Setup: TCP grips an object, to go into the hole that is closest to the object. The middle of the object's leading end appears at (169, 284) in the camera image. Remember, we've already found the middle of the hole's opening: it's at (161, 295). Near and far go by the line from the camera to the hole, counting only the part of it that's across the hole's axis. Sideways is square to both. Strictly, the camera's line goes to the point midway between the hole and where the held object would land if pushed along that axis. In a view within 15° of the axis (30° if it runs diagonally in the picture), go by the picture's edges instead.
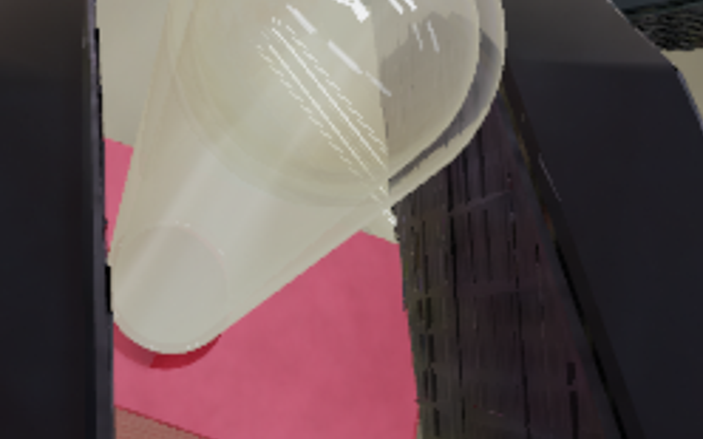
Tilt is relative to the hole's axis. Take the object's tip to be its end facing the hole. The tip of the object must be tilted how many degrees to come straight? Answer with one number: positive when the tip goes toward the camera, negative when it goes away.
+14°
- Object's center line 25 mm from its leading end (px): (181, 266)
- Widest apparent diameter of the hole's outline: 147 px
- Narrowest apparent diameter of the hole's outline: 134 px
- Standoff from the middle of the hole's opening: 0.44 cm
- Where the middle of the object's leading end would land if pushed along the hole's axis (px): (159, 289)
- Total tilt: 14 degrees
